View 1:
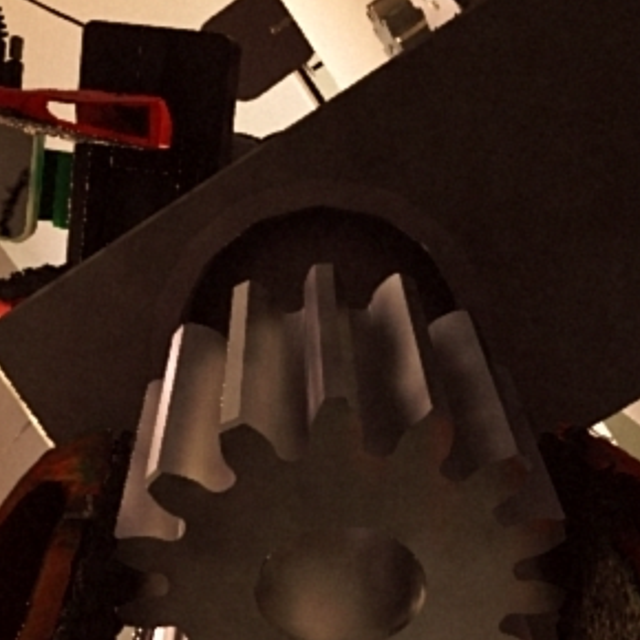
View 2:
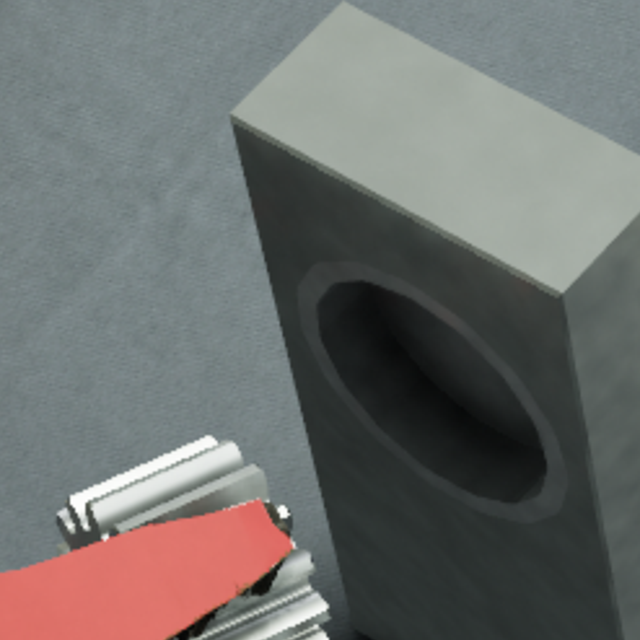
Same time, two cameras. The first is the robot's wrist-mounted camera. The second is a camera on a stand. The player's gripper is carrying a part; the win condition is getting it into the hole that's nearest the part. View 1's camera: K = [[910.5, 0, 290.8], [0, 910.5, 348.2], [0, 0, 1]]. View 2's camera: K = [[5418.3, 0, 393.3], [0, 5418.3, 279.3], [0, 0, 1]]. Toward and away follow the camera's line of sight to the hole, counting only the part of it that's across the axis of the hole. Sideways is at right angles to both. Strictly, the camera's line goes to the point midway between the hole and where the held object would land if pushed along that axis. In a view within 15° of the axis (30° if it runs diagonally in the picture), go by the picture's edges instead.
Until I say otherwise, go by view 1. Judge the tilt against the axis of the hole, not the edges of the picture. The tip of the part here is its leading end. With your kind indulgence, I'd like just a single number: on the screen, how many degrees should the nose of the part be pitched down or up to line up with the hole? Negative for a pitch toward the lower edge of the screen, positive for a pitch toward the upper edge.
-21°
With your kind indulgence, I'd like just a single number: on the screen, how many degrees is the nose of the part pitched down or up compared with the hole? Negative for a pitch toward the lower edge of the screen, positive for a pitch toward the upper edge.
+21°
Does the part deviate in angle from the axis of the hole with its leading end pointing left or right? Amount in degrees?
left, 2°
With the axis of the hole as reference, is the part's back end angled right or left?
right
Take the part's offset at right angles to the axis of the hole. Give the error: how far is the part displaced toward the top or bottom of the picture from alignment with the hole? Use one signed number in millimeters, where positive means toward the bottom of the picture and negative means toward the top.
+1 mm
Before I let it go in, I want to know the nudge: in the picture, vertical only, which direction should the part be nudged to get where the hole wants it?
Up
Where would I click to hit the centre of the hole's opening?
(323, 355)
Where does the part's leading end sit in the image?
(328, 427)
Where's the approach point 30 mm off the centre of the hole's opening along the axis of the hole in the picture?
(324, 400)
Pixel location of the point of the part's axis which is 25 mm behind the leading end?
(340, 588)
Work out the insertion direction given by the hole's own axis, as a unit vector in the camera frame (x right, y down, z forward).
[0.03, -0.18, 0.98]
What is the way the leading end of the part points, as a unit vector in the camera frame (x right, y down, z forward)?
[-0.01, -0.52, 0.86]
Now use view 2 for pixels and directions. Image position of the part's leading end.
(264, 560)
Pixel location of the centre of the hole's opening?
(430, 392)
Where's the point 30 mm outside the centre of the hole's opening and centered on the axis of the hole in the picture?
(309, 519)
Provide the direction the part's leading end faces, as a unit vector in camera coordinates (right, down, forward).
[0.85, -0.37, 0.37]
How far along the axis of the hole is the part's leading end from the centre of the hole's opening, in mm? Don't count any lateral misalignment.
40 mm
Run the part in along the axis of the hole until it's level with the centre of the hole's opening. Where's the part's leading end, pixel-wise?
(426, 390)
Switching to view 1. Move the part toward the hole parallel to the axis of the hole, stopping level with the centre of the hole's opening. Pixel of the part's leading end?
(325, 359)
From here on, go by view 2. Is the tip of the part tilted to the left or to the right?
The tip is tilted to the right.
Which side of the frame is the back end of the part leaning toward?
Left
